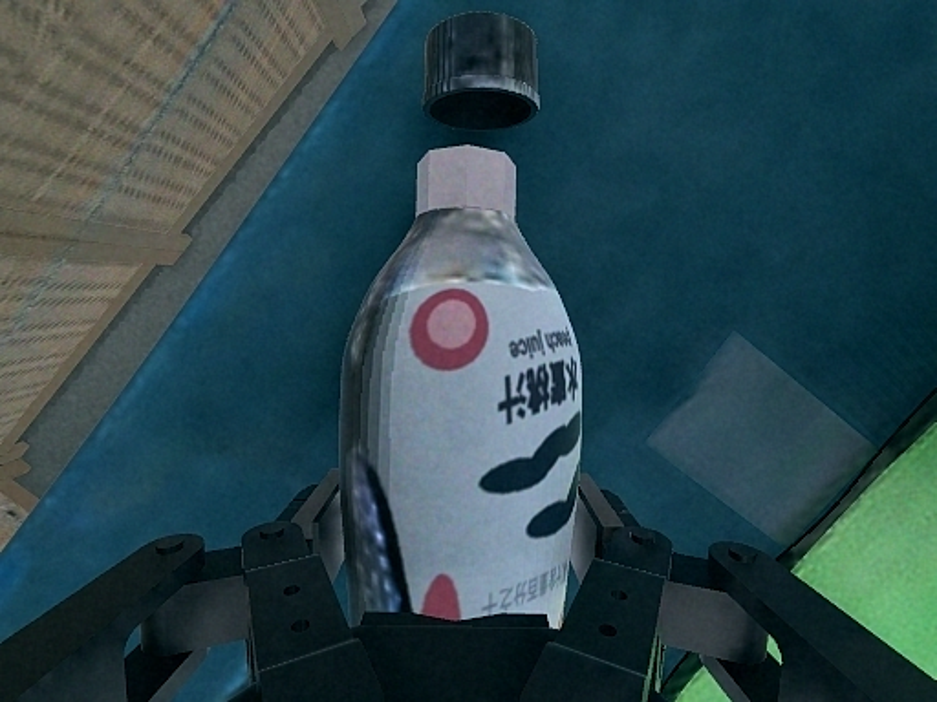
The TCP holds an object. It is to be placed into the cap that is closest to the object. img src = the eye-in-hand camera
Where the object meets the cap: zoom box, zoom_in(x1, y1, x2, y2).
zoom_in(210, 50, 720, 560)
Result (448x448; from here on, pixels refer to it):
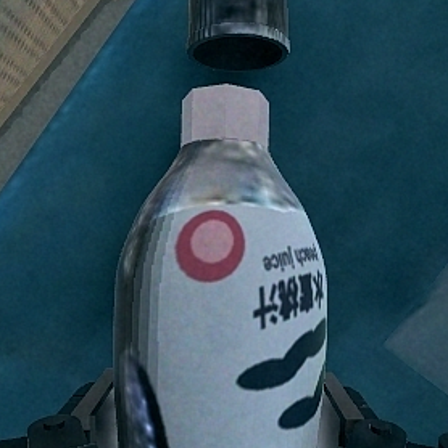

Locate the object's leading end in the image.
(225, 101)

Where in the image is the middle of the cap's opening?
(237, 55)

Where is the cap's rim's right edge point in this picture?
(282, 55)

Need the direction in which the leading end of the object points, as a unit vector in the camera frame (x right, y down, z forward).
[0.02, -1.00, -0.03]

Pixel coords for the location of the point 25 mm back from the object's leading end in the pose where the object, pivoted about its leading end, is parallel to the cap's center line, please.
(225, 179)

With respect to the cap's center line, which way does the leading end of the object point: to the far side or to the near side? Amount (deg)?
5 degrees to the far side

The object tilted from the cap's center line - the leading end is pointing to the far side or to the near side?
far side

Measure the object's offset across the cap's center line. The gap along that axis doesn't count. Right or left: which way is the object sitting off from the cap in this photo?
left

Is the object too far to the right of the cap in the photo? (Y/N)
N

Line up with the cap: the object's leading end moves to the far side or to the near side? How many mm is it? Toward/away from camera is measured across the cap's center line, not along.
3.7 mm to the far side
